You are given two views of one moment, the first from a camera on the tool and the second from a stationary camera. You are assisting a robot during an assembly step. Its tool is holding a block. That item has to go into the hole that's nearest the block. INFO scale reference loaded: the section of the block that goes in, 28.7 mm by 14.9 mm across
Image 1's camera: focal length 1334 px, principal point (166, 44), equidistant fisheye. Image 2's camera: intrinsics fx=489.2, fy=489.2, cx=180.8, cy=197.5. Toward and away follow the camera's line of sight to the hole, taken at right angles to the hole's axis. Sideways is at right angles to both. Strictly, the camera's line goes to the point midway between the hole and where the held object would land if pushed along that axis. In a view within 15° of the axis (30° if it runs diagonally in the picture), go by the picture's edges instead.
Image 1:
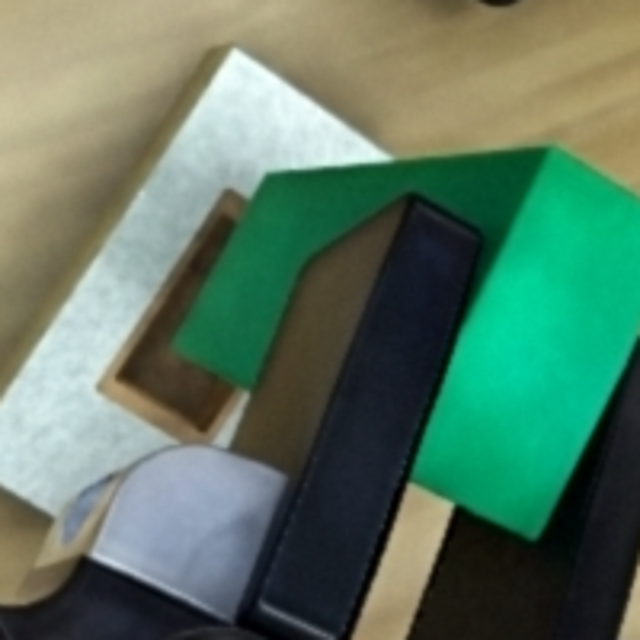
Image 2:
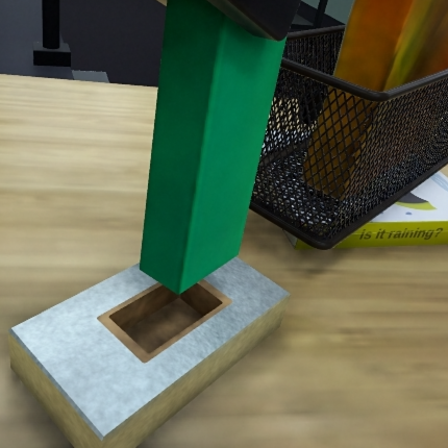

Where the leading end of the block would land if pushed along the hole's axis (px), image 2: (184, 294)
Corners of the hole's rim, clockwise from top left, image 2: (107, 316), (183, 272), (223, 302), (148, 354)
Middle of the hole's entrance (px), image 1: (215, 322)
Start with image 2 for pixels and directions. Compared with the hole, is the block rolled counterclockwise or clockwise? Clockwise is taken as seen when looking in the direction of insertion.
Counterclockwise
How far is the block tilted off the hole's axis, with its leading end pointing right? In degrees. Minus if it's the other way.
1
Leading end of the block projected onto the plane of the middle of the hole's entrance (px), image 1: (238, 272)
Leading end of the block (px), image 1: (262, 283)
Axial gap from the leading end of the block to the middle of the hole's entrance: 13 mm
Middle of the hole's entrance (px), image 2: (167, 309)
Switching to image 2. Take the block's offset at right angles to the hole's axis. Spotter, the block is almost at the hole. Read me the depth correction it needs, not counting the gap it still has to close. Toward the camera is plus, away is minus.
+7 mm
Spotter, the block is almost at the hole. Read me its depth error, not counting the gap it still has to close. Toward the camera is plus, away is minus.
-7 mm
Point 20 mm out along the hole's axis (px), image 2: (176, 256)
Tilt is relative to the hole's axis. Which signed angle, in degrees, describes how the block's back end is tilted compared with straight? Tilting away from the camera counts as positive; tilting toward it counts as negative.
+4°
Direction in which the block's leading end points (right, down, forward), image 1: [-0.19, 0.12, 0.98]
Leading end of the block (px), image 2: (190, 262)
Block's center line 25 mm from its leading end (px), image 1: (313, 294)
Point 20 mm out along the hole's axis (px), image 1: (250, 344)
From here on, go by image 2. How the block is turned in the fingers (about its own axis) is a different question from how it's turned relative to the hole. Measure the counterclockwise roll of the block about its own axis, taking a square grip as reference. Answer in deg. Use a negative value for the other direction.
1
